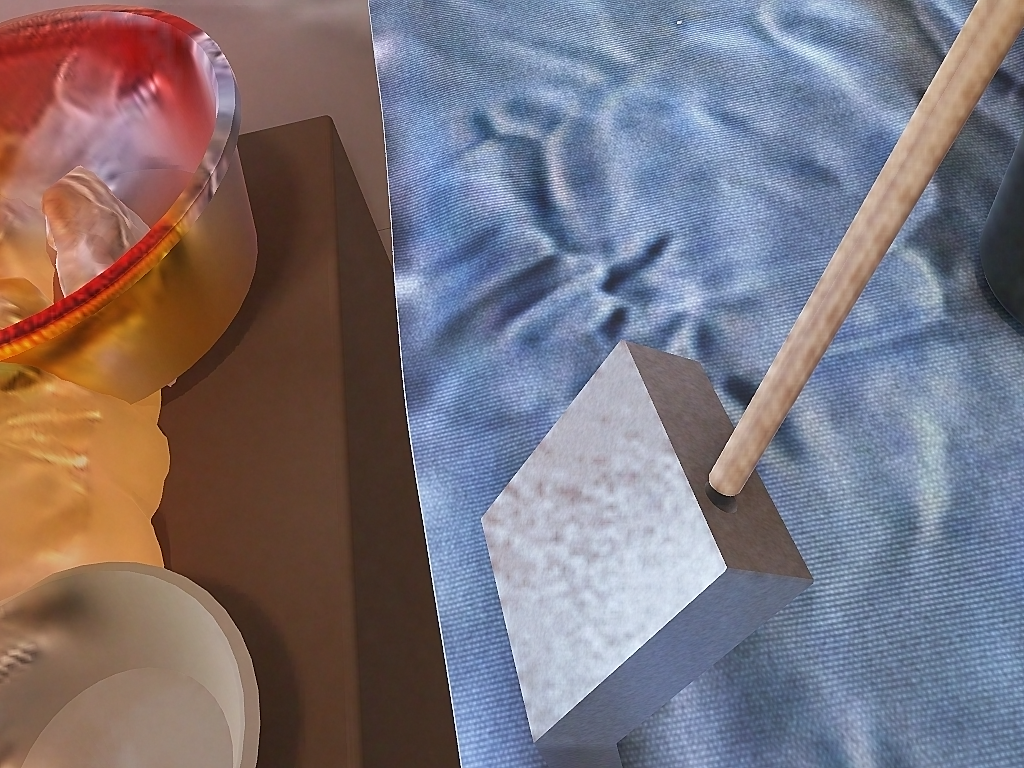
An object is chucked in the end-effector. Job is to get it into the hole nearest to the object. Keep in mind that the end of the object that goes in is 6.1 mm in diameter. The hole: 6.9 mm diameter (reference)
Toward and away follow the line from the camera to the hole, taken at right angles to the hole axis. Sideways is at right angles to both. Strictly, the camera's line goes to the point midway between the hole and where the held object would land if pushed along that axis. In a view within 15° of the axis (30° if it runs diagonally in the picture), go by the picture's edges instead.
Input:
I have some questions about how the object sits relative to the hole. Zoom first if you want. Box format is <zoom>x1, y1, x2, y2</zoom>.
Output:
<zoom>640, 350, 880, 590</zoom>
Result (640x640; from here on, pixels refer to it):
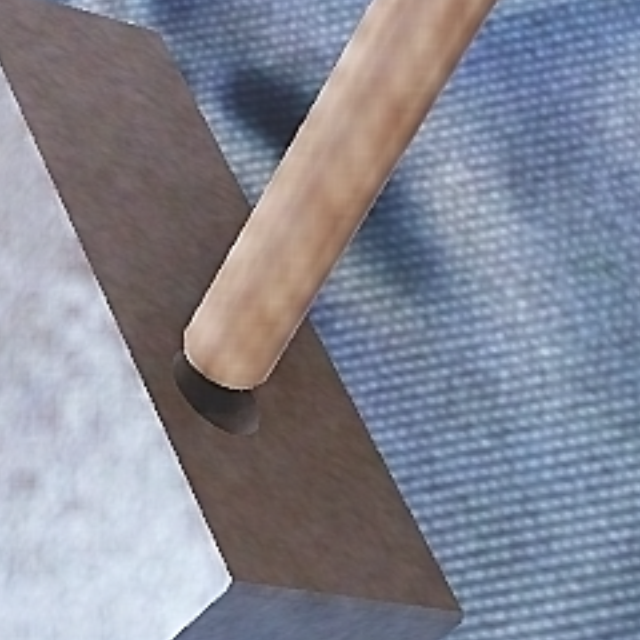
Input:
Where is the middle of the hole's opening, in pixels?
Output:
(216, 391)
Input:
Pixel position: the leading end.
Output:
(216, 370)
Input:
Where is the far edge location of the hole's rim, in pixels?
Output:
(235, 372)
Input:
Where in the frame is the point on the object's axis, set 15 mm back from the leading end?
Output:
(330, 176)
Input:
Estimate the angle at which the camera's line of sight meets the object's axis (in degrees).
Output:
65
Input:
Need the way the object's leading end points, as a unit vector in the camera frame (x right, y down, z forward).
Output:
[-0.35, 0.83, 0.43]
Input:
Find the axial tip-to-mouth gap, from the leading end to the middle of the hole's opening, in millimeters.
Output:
3.2
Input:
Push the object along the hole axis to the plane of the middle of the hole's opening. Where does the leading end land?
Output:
(185, 401)
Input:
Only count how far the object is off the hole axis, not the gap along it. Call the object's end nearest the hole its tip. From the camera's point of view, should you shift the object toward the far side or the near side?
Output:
The far side
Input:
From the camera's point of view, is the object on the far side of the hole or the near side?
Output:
The near side
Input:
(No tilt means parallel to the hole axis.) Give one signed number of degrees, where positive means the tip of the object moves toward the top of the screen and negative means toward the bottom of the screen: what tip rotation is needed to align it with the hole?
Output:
13
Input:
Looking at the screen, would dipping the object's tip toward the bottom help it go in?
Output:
No
